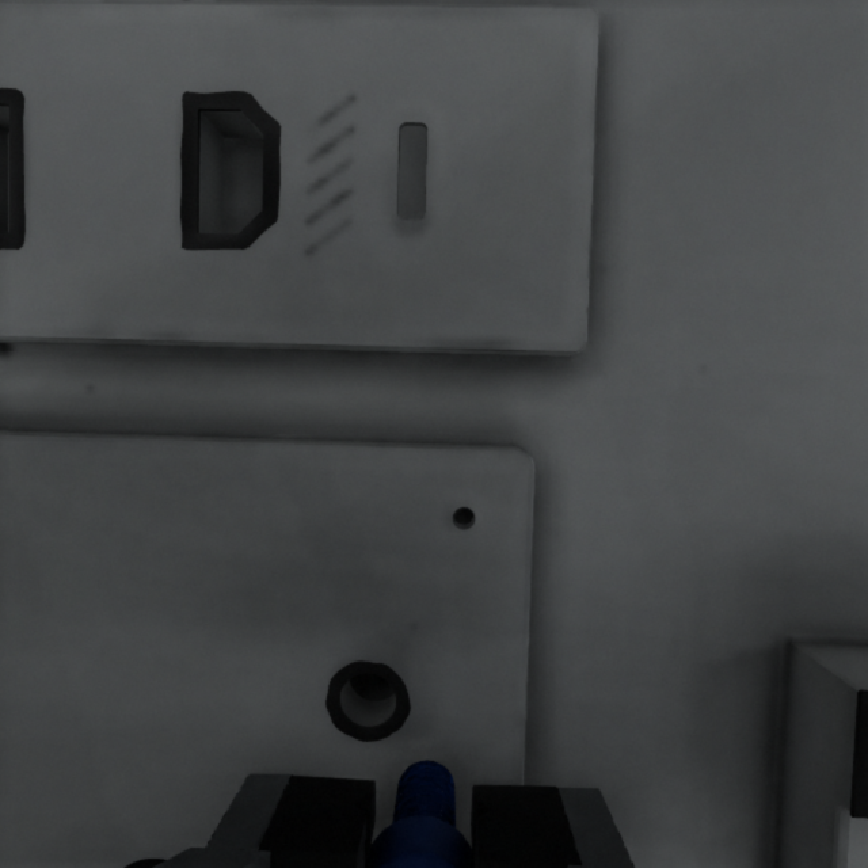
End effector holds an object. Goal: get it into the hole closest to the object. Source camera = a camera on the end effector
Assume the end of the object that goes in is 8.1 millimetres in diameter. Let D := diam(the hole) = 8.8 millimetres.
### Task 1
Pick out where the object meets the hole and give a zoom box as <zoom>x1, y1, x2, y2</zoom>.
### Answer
<zoom>300, 558, 610, 868</zoom>
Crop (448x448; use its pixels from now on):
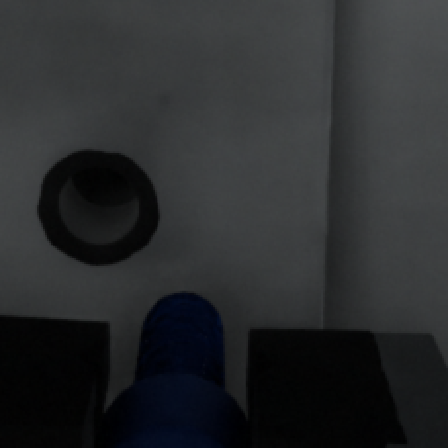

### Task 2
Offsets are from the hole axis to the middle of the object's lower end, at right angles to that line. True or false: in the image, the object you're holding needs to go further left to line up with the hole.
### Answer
True

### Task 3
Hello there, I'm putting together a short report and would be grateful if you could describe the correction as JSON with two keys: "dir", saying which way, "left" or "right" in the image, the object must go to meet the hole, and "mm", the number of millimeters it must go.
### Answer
{"dir": "left", "mm": 10.8}

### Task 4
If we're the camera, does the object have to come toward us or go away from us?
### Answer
toward us

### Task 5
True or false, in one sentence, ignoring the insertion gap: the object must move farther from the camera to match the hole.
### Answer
False, it must not move farther from the camera.

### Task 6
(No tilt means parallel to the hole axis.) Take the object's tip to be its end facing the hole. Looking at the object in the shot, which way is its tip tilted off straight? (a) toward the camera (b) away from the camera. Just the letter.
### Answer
b

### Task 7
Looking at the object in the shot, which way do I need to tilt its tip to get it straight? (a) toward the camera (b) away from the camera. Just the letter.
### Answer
a

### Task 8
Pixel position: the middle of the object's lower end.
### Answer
(182, 331)

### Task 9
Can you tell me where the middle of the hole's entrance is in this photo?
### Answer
(98, 207)

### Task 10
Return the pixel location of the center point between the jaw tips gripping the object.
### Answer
(177, 399)

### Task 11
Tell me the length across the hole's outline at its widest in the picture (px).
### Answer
83

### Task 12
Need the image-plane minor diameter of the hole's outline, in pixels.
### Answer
80

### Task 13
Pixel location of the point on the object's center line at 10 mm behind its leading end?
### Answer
(179, 384)

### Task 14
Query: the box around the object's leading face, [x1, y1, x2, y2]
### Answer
[142, 289, 223, 373]

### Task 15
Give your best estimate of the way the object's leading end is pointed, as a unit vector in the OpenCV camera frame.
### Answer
[0.02, 0.04, 1.00]

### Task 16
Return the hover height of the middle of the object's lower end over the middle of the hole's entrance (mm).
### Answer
7.6

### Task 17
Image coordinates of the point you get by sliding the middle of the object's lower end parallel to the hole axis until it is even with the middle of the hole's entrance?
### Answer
(185, 291)
